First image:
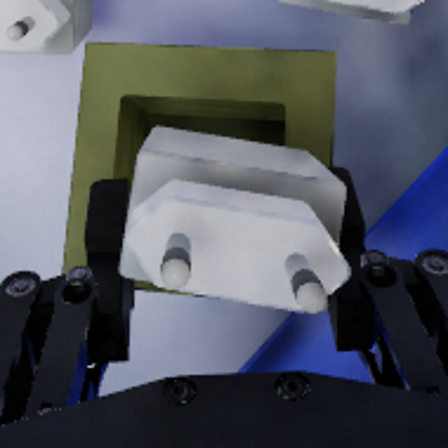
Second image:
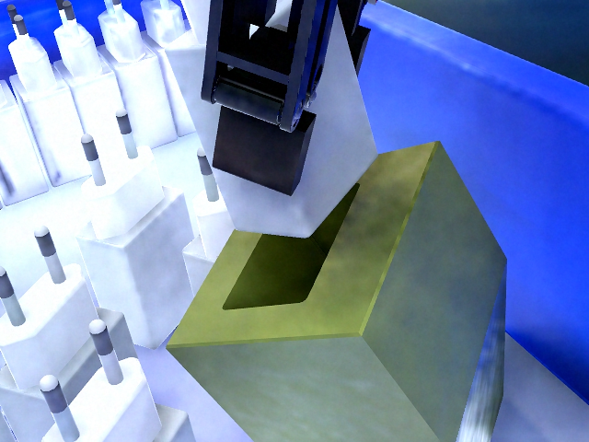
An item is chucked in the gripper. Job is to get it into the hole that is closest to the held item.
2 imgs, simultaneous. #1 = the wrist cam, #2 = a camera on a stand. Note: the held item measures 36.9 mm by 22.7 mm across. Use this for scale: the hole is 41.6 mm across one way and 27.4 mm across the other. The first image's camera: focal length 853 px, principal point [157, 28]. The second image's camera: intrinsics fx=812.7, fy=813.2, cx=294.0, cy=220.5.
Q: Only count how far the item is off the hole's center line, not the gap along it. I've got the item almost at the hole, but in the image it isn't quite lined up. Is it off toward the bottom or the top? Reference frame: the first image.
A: bottom

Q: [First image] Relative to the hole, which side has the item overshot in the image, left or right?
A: Right

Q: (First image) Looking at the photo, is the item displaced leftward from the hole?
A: No

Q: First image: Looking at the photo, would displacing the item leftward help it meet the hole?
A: Yes

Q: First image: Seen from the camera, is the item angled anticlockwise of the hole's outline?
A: No

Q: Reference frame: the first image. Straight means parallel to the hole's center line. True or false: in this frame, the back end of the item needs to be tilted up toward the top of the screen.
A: True

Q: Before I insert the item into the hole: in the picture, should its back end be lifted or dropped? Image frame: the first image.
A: Lifted

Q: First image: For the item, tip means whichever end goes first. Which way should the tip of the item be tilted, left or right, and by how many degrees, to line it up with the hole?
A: Right, 8 degrees

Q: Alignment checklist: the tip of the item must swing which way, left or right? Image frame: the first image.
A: right
